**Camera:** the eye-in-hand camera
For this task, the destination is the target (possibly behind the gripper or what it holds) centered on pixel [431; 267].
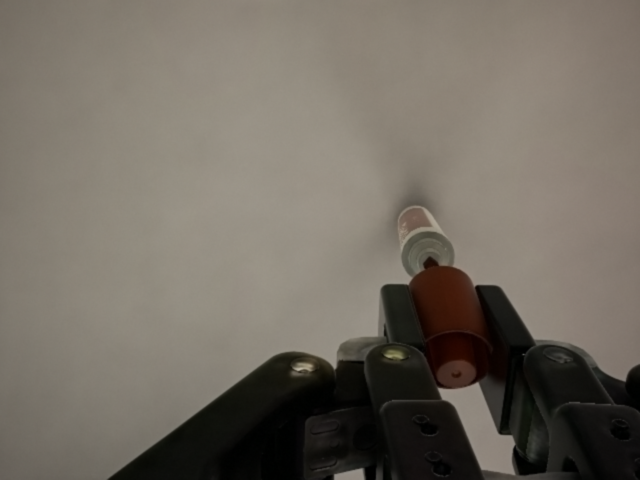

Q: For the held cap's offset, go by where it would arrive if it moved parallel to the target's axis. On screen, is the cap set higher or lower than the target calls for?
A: lower
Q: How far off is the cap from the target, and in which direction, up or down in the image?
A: 1.6 mm down
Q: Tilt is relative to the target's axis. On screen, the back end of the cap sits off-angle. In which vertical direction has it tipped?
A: Down
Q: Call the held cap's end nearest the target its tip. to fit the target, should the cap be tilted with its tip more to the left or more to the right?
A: right
